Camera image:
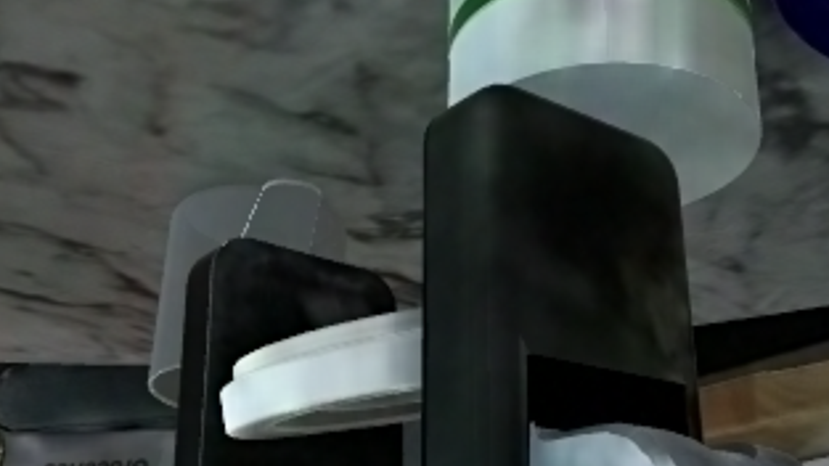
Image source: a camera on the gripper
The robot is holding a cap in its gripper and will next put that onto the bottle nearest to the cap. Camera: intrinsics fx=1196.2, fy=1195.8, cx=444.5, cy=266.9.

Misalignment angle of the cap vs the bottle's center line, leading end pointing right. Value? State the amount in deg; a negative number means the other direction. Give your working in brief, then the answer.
Leading end at (412, 337)
10 mm back along its center line: (433, 452)
If it were straight, that would be at (409, 449)
The difference has a component of 21.6 px right
At about 11.81 px/mm, that's 21.6 / 11.81 = 1.8 mm
Its back end leans asin(1.8 / 10) = 10° that way, so its leading end points left
Answer: -10

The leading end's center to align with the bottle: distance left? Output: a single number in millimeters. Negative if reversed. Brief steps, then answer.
Leading end at (412, 337), bottle at (603, 151)
Gap along the axis ≈ 19.0 mm
Pushed straight on, it lands at (418, 148)
Its miss has a component of 184.3 px left
Scale that way ≈ 10.7 px/mm
Offset = 184.3 / 10.7 = 17.2 mm
Answer: -17.2

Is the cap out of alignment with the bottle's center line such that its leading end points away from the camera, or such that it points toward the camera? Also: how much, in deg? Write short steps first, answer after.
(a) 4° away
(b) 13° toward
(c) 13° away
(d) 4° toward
If it were straight, the cap would be seen about 69° from end-on
It's seen about 82° from end-on
Its back end leans 82 - 69 = 13° away from the camera, so its leading end points toward the camera
Answer: b

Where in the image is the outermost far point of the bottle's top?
(593, 221)

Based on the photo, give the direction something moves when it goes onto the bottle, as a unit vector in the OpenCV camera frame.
[0.02, -0.91, 0.41]

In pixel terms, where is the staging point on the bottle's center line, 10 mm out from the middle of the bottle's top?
(607, 248)

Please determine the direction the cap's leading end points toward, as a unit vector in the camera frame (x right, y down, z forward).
[-0.18, -0.96, 0.19]
